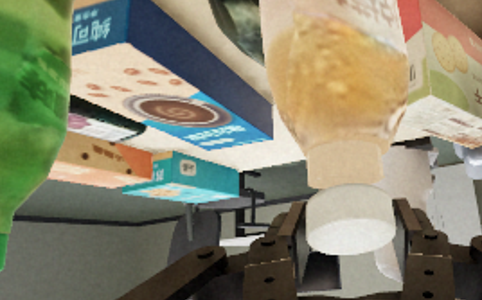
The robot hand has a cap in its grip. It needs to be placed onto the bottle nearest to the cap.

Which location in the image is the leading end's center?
(349, 205)
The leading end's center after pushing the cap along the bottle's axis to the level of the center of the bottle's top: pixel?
(347, 186)
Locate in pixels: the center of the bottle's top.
(346, 182)
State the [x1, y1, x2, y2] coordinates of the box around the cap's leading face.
[306, 182, 390, 223]
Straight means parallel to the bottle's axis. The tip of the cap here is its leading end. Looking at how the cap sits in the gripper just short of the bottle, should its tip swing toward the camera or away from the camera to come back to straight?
Its tip should swing 20° toward the camera.
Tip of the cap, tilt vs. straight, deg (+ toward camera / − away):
-20°
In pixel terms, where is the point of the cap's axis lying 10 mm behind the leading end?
(350, 224)
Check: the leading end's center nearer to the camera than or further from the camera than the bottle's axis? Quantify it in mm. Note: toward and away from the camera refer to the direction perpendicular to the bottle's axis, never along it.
Can't tell exactly from this view: probably between 4.0 mm nearer and 11.0 mm further. I'd look again from closer, or from another side.
